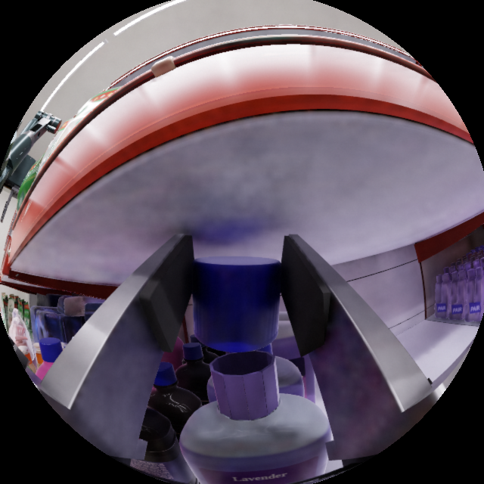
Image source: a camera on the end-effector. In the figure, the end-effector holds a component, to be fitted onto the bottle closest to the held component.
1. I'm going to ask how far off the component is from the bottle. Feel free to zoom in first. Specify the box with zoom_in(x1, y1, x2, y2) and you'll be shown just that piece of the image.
zoom_in(150, 200, 370, 420)
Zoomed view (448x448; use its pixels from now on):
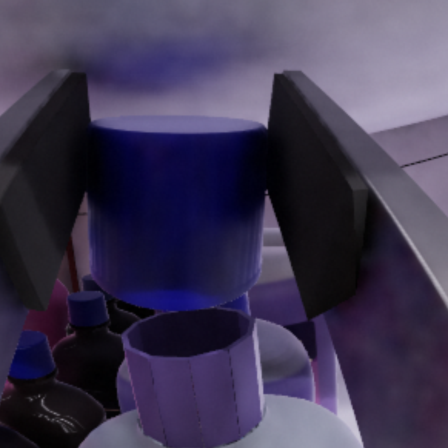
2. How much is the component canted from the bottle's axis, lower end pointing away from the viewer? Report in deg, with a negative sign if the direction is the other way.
16
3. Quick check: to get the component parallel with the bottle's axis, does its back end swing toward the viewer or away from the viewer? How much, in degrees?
away, 16°
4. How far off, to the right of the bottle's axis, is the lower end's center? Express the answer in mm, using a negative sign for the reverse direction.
-0.6
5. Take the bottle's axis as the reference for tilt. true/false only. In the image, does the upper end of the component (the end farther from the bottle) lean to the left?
false
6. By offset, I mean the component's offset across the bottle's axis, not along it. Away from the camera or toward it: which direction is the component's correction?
Away from the camera.
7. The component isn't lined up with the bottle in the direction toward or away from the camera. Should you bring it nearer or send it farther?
Farther
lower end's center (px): (175, 262)
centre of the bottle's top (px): (187, 329)
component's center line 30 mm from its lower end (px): (176, 136)
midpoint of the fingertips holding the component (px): (177, 122)
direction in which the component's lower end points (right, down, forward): [-0.02, 1.00, 0.00]
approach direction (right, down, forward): [0.13, 0.95, -0.27]
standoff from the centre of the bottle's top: 19.0 mm
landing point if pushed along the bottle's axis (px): (186, 335)
